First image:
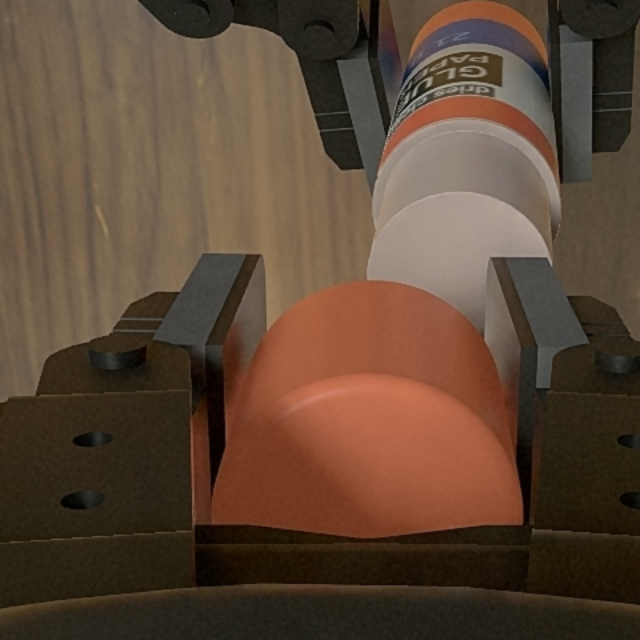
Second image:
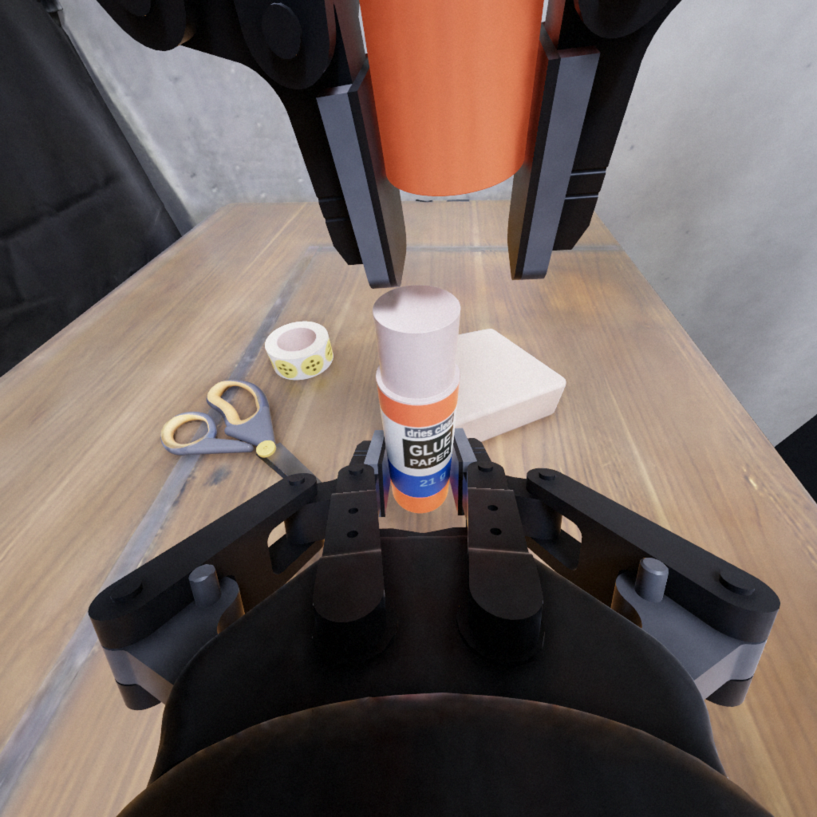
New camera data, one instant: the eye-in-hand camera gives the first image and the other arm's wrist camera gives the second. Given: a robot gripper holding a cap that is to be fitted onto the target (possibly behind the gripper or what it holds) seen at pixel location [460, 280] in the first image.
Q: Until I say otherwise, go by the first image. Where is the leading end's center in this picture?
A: [373, 403]

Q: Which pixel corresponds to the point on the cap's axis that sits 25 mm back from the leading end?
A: [368, 507]

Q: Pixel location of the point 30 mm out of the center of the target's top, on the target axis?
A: [449, 396]

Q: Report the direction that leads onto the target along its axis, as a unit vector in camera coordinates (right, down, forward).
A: [0.03, -0.47, 0.88]

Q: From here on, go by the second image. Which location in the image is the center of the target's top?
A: [416, 306]

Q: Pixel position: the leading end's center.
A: [453, 162]

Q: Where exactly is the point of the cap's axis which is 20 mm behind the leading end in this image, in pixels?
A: [450, 10]

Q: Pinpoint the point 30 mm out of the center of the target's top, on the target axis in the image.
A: [413, 177]

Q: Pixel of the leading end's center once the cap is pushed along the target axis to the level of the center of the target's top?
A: [445, 307]

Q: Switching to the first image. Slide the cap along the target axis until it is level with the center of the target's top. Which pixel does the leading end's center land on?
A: [397, 277]

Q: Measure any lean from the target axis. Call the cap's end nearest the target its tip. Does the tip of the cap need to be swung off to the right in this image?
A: Yes.

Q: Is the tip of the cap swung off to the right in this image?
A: No.

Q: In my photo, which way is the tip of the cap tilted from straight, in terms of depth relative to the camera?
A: Away from the camera
